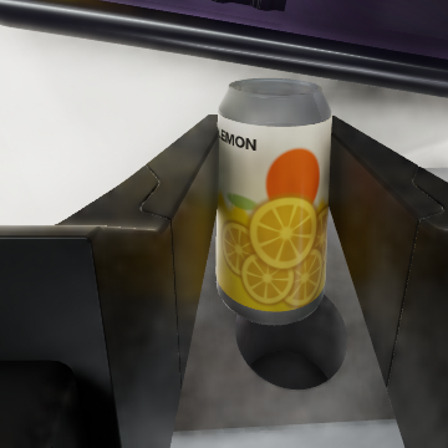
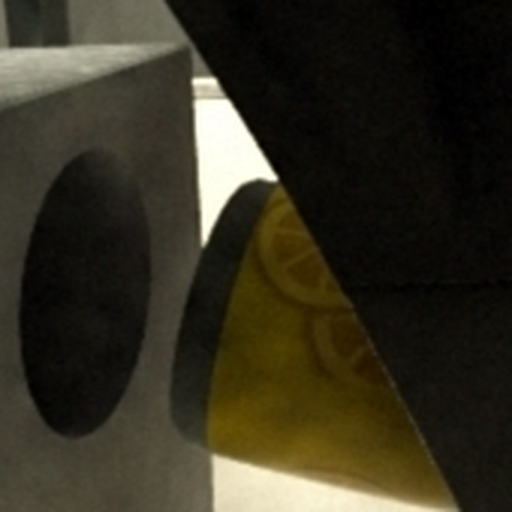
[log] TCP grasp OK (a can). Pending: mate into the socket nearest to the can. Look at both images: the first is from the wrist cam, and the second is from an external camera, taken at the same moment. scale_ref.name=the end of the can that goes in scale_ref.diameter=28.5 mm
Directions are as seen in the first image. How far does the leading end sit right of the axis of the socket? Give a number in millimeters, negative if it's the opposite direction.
-5.7
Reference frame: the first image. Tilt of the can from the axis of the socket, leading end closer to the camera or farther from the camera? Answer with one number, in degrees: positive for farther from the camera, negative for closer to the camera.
-10
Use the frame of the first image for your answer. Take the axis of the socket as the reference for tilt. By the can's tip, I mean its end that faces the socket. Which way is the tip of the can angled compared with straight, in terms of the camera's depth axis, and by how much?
Toward the camera, 10°
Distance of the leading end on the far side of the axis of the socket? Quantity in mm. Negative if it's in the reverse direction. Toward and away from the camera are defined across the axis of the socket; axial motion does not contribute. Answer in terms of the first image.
2.1
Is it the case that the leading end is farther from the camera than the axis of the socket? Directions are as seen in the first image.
Yes
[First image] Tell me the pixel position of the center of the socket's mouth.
(290, 327)
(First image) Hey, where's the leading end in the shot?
(269, 284)
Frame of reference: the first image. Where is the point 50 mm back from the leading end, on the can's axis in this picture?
(274, 96)
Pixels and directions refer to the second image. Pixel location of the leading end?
(219, 310)
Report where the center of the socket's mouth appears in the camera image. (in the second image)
(95, 294)
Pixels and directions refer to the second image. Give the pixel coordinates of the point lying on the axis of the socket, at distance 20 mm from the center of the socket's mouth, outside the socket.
(294, 311)
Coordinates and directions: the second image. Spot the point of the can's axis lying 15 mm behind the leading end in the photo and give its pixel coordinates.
(363, 345)
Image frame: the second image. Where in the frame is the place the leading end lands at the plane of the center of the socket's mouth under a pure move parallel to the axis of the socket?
(119, 301)
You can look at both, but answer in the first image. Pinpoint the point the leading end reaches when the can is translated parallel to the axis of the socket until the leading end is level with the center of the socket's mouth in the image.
(269, 317)
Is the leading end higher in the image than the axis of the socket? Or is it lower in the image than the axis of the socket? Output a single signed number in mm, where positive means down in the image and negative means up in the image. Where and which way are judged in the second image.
0.4
